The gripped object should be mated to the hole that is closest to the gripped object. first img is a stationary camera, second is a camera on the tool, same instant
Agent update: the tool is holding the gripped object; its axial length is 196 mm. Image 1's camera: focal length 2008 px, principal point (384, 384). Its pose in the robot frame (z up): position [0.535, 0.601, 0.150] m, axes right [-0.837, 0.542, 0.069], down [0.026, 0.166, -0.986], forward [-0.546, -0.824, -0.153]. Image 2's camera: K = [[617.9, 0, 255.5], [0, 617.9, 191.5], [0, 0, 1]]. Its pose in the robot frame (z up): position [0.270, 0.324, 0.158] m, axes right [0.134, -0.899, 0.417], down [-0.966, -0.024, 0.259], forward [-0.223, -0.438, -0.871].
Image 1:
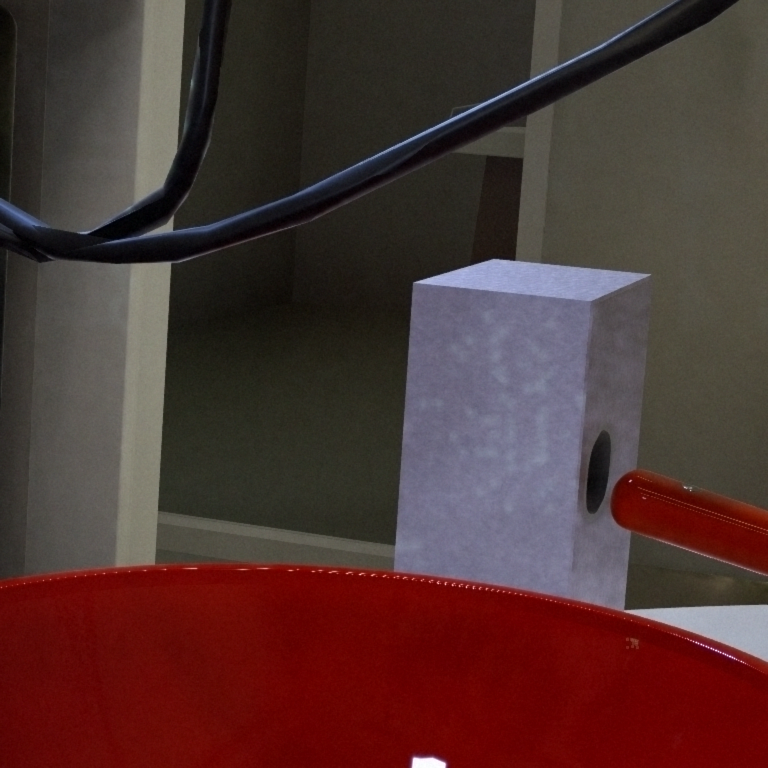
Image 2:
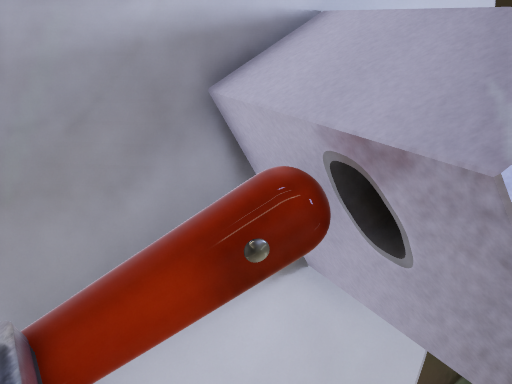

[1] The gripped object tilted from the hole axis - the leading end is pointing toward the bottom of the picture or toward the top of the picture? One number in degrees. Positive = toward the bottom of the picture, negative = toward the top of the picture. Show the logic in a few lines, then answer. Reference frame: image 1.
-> Leading end at (612, 491)
30 mm back along its center line: (740, 535)
If it were straight, that would be at (745, 509)
The difference has a component of 26.9 px toward the bottom of the picture
At about 4.53 px/mm, that's 26.9 / 4.53 = 5.9 mm
Its rear end leans asin(5.9 / 30) = 11° that way, so its leading end points toward the top of the picture
So: -11
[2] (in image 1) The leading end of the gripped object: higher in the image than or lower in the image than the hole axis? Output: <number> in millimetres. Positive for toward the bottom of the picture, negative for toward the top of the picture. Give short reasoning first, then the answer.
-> Leading end at (612, 491), hole at (598, 472)
Gap along the axis ≈ 5.3 mm
Pushed straight in, it lands at (589, 488)
Its miss has a component of 16.8 px toward the bottom of the picture
Scale that way ≈ 4.39 px/mm
Offset = 16.8 / 4.39 = 3.8 mm
So: +3.8
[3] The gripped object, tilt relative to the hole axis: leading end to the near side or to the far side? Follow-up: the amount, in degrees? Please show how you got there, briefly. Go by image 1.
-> If it were straight, the gripped object would be seen about 79° from end-on
It's seen about 83° from end-on
Its rear end leans 83 - 79 = 4° to the far side, so its leading end points to the near side
So: 4° to the near side
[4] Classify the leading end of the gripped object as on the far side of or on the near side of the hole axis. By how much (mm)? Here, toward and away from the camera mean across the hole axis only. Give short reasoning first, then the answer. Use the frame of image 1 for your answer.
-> Image 1: leading end at (612, 491), hole at (598, 472)
Image 2: leading end at (322, 188), hole at (366, 210)
Let g be the gap along the axis, d the offset away from image 1's camera, and s the offset downward in image 1
s ≈ 3.8 mm
In image 1 it looks 3.6 mm out along the axis: 0.98 g + 0.2 d = 3.6
In image 2 it looks -8.4 mm across the axis (down is positive): 0.69 d - 0.72 s = -8.4
Solving: g = 5.3 mm, d = -8.2 mm
So: 8.2 mm to the near side
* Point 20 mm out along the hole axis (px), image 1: (684, 483)
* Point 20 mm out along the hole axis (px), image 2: (287, 272)
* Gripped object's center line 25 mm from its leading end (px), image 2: (211, 258)
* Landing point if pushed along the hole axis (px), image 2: (343, 172)
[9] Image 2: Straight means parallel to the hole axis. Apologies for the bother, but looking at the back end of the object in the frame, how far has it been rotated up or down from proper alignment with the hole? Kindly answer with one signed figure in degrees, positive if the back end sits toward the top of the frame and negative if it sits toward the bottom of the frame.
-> +5°
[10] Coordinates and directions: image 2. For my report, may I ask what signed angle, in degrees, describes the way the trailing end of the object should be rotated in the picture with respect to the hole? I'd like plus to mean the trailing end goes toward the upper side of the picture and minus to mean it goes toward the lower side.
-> -5°
